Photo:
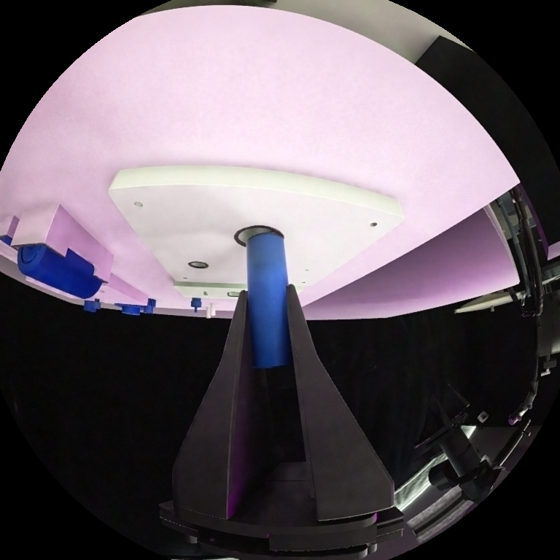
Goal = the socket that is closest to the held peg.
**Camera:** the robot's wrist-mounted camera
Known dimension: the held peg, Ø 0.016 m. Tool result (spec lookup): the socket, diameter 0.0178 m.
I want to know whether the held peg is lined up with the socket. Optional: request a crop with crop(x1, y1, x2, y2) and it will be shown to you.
crop(170, 180, 380, 390)
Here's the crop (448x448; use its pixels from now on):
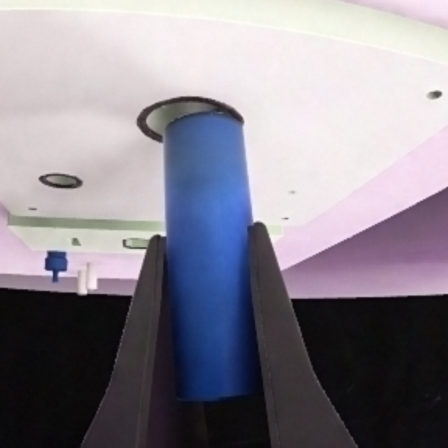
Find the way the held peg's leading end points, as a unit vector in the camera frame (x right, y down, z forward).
[-0.09, -0.94, 0.34]
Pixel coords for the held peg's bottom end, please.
(203, 131)
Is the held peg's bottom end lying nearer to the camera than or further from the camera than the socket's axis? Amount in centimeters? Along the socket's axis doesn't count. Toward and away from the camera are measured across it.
Nearer, 0.2 cm
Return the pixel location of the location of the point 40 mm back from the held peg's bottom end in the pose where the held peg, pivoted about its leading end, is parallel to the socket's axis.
(204, 340)
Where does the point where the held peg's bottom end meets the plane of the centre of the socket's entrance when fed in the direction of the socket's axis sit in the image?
(203, 119)
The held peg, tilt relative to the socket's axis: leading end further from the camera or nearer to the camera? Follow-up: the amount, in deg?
Further, 4 degrees
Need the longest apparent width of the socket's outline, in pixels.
88 px
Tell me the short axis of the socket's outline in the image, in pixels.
41 px
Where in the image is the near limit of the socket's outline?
(189, 101)
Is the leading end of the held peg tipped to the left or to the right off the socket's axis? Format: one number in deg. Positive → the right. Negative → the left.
-3
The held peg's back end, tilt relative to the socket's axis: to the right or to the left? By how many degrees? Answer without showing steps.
Right, 3 degrees
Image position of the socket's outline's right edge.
(234, 124)
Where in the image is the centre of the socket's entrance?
(190, 124)
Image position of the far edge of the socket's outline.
(190, 143)
